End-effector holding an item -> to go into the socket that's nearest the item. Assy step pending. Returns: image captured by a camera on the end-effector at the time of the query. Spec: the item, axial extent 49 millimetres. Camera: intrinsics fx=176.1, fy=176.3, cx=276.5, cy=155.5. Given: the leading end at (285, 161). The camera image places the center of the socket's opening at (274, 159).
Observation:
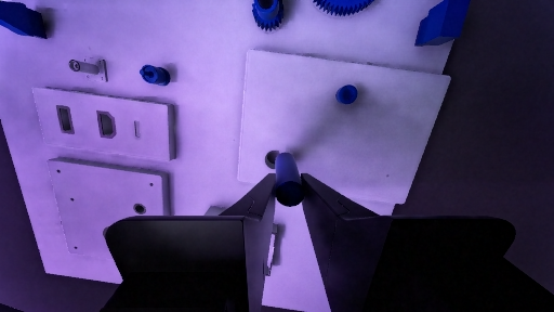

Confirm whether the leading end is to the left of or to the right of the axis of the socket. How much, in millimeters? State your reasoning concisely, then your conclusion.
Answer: Leading end at (285, 161), socket at (274, 159)
Gap along the axis ≈ 8.7 mm
Pushed straight in, it lands at (285, 158)
Its miss has a component of 10.2 px to the right
Scale that way ≈ 1.18 px/mm
Offset = 10.2 / 1.18 = 8.6 mm
So: right, 8.6 mm
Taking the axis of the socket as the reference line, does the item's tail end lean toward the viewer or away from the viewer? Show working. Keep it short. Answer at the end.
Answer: Leading end at (285, 161)
30 mm back along its center line: (287, 178)
If it were straight, that would be at (285, 175)
The difference has a component of 2.5 px away from the viewer
At about 1.46 px/mm, that's 2.5 / 1.46 = 1.7 mm
Its tail end leans asin(1.7 / 30) = 3° that way, so its leading end points toward the viewer
So: away
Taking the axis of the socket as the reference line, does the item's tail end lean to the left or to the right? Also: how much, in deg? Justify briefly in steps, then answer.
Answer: Leading end at (285, 161)
30 mm back along its center line: (287, 178)
If it were straight, that would be at (285, 175)
The difference has a component of 2.9 px to the right
At about 1.57 px/mm, that's 2.9 / 1.57 = 1.8 mm
Its tail end leans asin(1.8 / 30) = 3° that way, so its leading end points to the left
So: right, 3°
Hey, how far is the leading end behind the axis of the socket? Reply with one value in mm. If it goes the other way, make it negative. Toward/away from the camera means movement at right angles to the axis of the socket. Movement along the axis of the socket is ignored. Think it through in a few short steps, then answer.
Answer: Leading end at (285, 161), socket at (274, 159)
Gap along the axis ≈ 8.7 mm
Pushed straight in, it lands at (285, 158)
Its miss has a component of 2.8 px toward the viewer
Scale that way ≈ 1.13 px/mm
Offset = 2.8 / 1.13 = 2.5 mm
So: -2.5
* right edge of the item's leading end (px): (295, 162)
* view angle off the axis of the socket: 17°
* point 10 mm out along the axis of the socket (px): (274, 163)
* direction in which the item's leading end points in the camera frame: [-0.01, -0.33, 0.94]
